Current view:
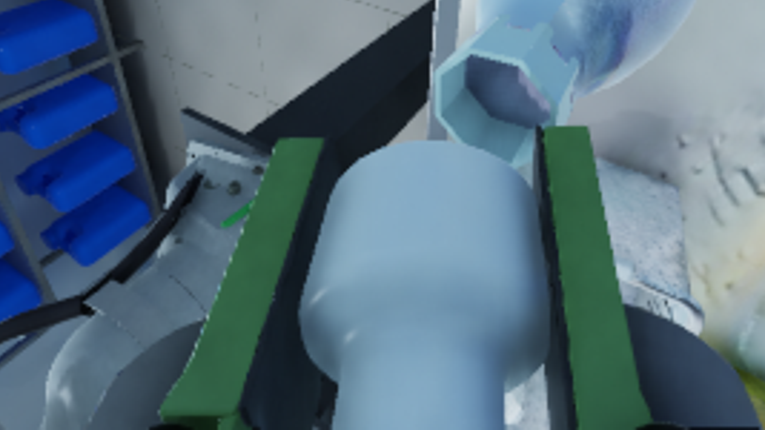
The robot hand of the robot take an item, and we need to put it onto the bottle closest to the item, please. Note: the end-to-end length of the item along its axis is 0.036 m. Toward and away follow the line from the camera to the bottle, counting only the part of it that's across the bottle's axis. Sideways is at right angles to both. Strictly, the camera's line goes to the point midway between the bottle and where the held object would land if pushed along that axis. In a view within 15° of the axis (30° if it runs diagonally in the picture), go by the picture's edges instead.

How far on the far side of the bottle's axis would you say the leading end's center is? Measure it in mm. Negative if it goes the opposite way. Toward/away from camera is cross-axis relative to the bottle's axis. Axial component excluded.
3
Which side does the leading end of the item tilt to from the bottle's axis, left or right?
left
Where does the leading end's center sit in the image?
x=434, y=214
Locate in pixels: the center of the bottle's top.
x=491, y=111
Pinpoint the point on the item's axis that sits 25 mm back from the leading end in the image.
x=422, y=385
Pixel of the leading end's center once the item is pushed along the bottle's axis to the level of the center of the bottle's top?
x=494, y=125
